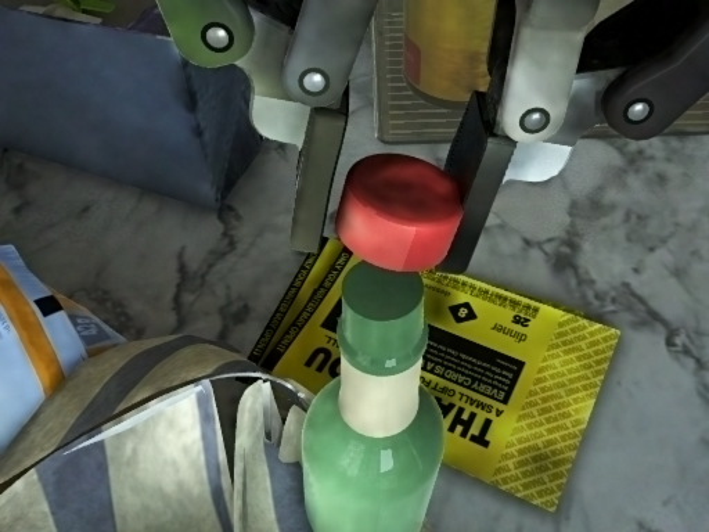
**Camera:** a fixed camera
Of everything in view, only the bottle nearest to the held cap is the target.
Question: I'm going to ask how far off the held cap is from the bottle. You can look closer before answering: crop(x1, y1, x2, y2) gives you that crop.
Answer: crop(270, 150, 500, 380)
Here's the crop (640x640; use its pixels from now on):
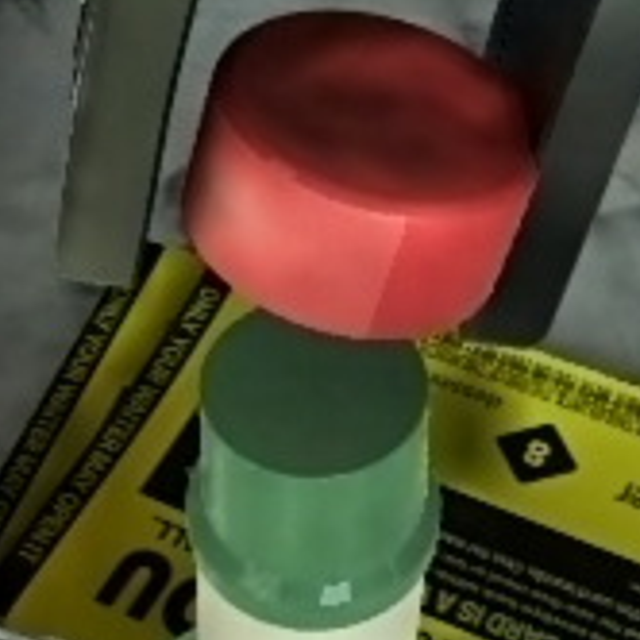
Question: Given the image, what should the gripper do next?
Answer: Tilt the held cap's upper end 14° left and 8° closer to the camera, pivoting on its lower end. Move the held cap 2 mm left and 3 mm farther from the camera. Then push it straight on.
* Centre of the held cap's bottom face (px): [340, 229]
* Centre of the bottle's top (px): [314, 382]
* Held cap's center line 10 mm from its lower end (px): [371, 133]
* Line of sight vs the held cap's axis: 52°
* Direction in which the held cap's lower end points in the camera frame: [-0.21, 0.72, 0.67]
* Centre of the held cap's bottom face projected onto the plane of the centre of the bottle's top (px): [340, 408]
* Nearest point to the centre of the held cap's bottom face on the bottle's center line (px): [311, 203]
